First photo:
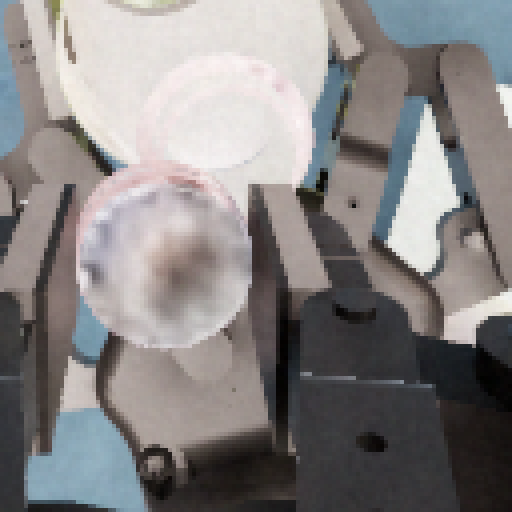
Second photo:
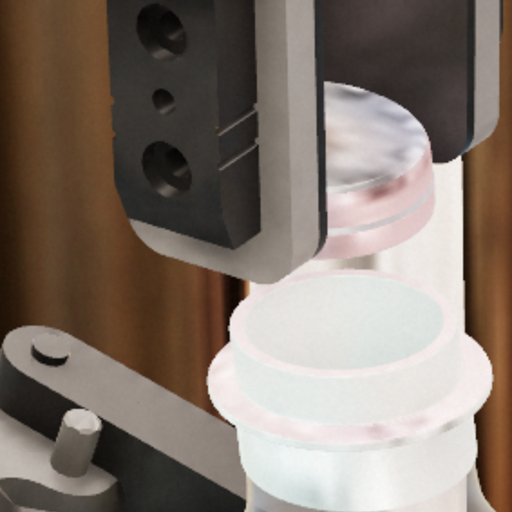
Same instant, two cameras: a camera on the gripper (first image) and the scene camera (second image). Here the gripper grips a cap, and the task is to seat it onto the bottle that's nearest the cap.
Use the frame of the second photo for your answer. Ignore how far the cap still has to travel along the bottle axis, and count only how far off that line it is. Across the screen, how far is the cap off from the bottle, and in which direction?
4 mm to the left
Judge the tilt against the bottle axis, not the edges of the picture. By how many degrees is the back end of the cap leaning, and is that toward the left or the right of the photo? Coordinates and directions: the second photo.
4.2°, toward the right.
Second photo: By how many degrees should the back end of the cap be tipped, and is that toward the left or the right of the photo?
4.2°, toward the left.
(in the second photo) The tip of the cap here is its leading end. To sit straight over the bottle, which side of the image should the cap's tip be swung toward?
Right
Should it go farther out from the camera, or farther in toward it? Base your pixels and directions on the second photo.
Farther in toward the camera, 17 mm.
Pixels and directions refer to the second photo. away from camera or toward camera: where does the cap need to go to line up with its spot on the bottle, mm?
toward camera, 17 mm
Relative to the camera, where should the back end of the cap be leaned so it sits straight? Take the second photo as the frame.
Away from the camera
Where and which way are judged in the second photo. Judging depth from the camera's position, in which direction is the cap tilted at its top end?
Toward the camera's position
